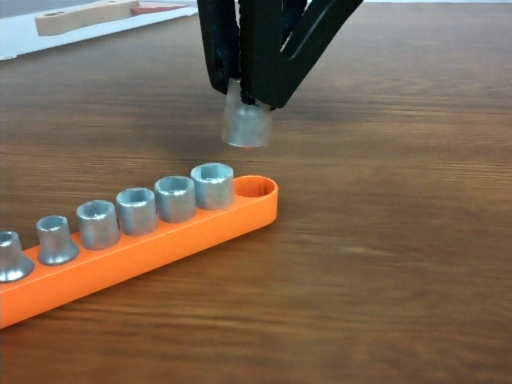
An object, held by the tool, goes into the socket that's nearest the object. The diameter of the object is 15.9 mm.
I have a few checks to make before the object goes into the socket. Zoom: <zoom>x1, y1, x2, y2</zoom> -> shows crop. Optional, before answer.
<zoom>170, 90, 320, 240</zoom>
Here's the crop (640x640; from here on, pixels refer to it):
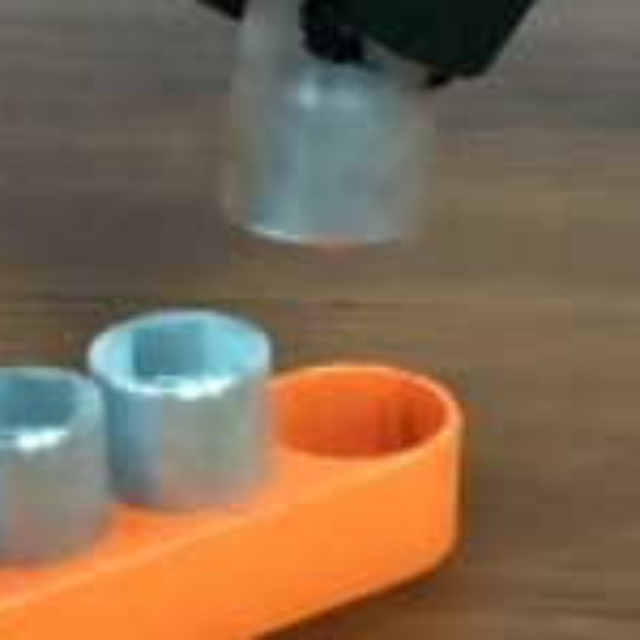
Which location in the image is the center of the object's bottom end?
(318,225)
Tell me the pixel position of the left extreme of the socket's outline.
(255,413)
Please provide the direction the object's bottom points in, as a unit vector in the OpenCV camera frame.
[-0.14, 0.95, 0.29]
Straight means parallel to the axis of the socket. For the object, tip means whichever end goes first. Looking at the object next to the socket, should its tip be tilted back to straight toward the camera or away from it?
Its tip should be tilted back away from the camera.
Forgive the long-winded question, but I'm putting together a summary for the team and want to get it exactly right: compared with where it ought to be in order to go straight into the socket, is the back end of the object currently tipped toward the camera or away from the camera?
Away
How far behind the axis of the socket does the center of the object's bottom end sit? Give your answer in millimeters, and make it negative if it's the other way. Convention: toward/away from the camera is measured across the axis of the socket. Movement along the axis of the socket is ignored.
-2.4
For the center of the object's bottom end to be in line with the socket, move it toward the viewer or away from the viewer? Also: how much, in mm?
away, 2.4 mm
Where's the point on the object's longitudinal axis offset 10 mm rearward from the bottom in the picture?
(335,98)
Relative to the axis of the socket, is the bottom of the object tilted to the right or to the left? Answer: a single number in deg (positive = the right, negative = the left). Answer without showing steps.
-8.4
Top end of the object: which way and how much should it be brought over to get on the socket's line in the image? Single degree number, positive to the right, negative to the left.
-8.4°
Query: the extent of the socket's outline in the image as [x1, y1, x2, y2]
[255, 368, 447, 458]
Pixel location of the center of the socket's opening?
(351,411)
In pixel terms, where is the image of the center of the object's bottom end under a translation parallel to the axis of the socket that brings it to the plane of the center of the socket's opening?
(322,426)
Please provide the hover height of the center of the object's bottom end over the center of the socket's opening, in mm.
17.9 mm
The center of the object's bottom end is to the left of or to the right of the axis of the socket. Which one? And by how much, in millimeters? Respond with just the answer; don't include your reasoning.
left, 2.5 mm
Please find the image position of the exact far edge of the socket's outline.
(350,368)
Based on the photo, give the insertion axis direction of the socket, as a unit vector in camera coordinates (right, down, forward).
[0.01, 0.88, 0.47]
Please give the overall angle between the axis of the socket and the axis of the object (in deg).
14.1°
